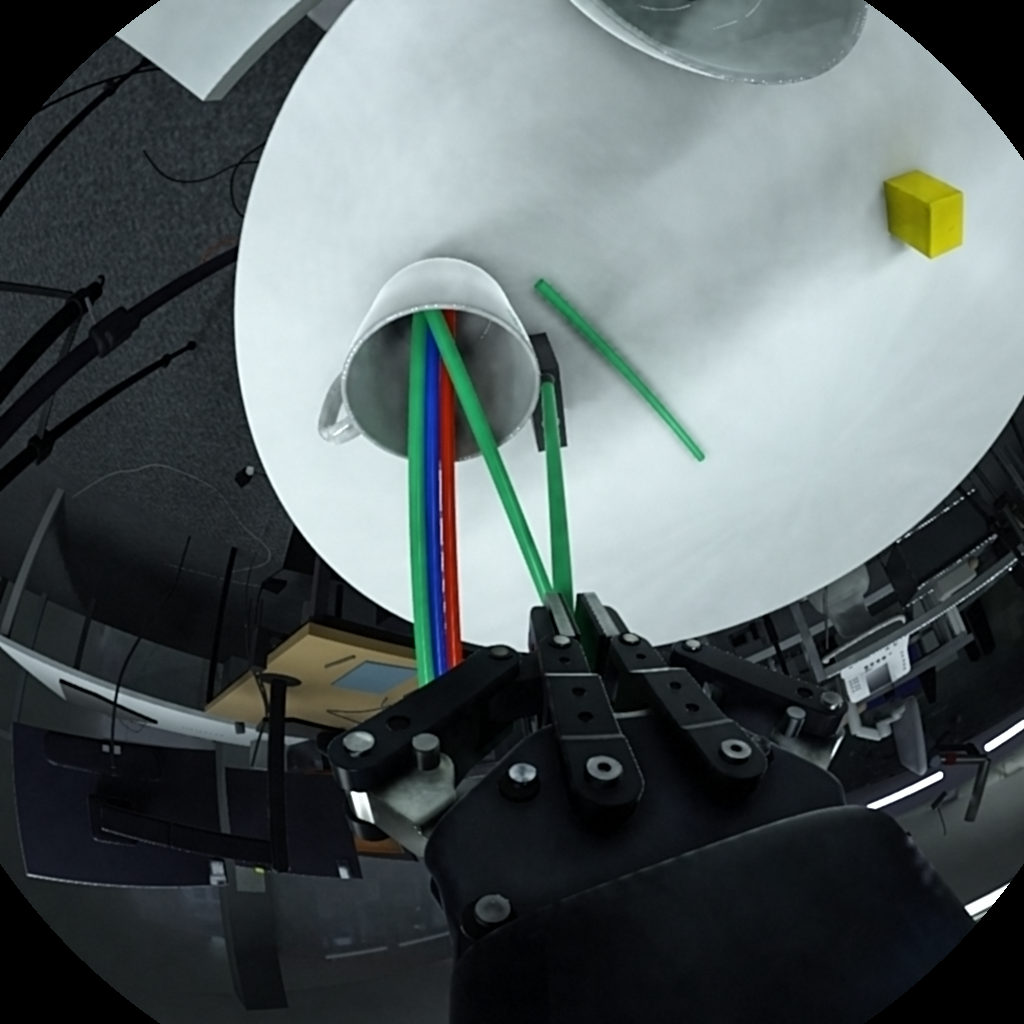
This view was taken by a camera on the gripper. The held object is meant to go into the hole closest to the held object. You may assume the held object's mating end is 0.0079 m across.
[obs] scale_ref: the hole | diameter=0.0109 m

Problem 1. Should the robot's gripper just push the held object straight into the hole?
Not yet. Swing the held object's rear end 8° right, pivoting on its leading end. Then slide it straight in.

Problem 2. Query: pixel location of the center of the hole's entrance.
(544, 381)

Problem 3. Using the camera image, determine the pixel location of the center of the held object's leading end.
(547, 387)

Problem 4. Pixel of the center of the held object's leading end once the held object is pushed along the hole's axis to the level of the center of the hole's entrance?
(545, 381)

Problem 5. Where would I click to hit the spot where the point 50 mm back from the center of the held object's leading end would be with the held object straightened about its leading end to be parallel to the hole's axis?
(565, 443)

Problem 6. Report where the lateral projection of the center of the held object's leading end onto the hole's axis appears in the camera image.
(546, 387)
